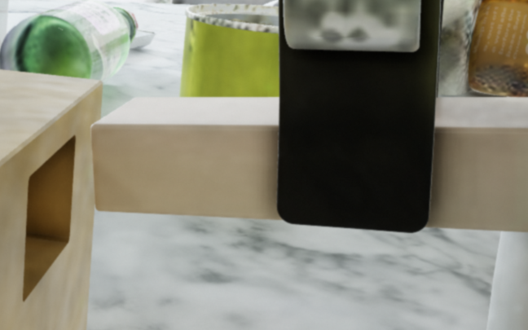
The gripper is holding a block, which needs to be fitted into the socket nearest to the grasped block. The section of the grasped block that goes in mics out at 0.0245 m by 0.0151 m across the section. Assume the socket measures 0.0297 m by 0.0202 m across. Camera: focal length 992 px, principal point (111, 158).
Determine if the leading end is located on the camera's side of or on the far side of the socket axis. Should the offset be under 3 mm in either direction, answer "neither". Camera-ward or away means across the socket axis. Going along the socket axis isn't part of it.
far side
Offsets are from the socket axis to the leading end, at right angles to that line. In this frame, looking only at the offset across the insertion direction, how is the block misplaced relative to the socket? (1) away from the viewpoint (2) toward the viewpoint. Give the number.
1
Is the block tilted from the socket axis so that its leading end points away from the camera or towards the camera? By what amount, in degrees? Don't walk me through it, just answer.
8° away
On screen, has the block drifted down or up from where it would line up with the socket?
Up
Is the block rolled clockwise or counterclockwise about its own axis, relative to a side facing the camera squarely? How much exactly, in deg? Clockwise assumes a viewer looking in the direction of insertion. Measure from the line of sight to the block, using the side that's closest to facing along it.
14° counterclockwise
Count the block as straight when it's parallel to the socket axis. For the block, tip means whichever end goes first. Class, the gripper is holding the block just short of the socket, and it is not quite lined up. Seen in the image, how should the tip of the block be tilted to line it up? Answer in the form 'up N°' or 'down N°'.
up 5°
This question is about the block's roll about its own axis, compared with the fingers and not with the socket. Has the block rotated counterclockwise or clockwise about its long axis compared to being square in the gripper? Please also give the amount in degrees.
1° counterclockwise
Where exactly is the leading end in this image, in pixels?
(114, 150)
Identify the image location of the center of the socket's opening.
(51, 212)
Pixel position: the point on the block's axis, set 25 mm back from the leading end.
(258, 154)
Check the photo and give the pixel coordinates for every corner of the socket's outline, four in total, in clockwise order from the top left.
(28, 177), (75, 133), (69, 241), (22, 303)
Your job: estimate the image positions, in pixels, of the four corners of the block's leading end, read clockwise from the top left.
(88, 124), (133, 96), (137, 173), (93, 212)
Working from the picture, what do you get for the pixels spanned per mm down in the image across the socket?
6.1
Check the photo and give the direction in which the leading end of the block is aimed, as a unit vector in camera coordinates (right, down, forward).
[-0.95, -0.03, 0.32]
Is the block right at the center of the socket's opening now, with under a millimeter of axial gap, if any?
no
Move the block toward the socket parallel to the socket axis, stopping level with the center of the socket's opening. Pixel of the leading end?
(72, 145)
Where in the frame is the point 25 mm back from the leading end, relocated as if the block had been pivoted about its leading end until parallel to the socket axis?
(259, 168)
